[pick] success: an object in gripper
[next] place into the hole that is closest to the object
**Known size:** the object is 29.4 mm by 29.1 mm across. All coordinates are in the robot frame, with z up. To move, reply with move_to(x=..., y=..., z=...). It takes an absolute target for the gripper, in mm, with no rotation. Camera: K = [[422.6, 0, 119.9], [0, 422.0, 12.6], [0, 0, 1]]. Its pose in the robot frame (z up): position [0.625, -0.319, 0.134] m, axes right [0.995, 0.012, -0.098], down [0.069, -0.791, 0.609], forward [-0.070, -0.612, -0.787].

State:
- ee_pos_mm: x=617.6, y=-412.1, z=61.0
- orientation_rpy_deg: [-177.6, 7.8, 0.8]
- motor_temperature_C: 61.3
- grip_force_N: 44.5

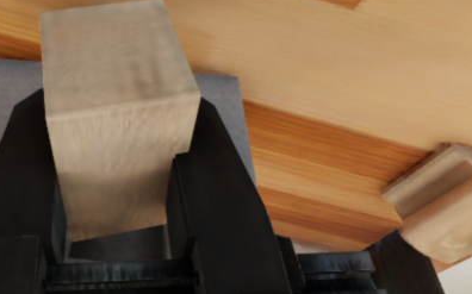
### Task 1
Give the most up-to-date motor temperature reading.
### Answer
61.3 C

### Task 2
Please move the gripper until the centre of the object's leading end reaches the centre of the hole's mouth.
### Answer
move_to(x=619.6, y=-424.6, z=62.9)
